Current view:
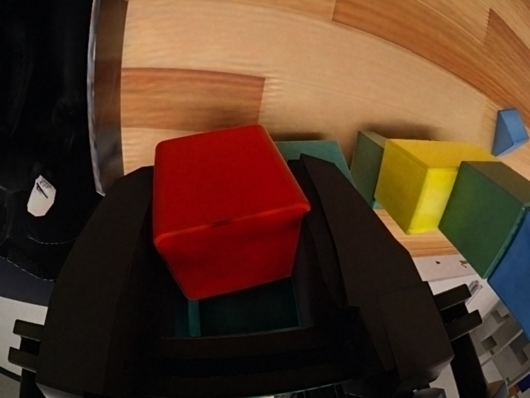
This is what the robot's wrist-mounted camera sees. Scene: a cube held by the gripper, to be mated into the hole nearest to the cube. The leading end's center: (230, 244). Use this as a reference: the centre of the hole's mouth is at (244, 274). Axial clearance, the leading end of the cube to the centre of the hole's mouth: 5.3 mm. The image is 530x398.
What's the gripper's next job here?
Swing the cube's rear end 12 degrees toward the camera, pivoting on its leading end. Turn it 9 degrees clockwise, as seen from its rear end. Shift the cube 3 mm right and 8 mm toward the camera. Then slide it straight in.
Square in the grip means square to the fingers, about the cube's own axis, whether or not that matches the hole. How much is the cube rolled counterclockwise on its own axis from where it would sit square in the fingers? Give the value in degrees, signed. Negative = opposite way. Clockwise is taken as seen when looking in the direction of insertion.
10
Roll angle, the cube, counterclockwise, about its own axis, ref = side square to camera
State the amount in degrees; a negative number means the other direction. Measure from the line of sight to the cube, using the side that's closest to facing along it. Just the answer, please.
5
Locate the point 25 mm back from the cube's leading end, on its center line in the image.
(220, 179)
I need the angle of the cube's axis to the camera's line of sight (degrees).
34 degrees
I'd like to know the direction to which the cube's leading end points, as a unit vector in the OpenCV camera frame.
[-0.02, 0.70, 0.72]
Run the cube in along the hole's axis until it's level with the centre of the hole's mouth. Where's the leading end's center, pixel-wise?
(231, 251)
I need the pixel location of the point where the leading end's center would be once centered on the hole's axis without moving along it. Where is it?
(243, 269)
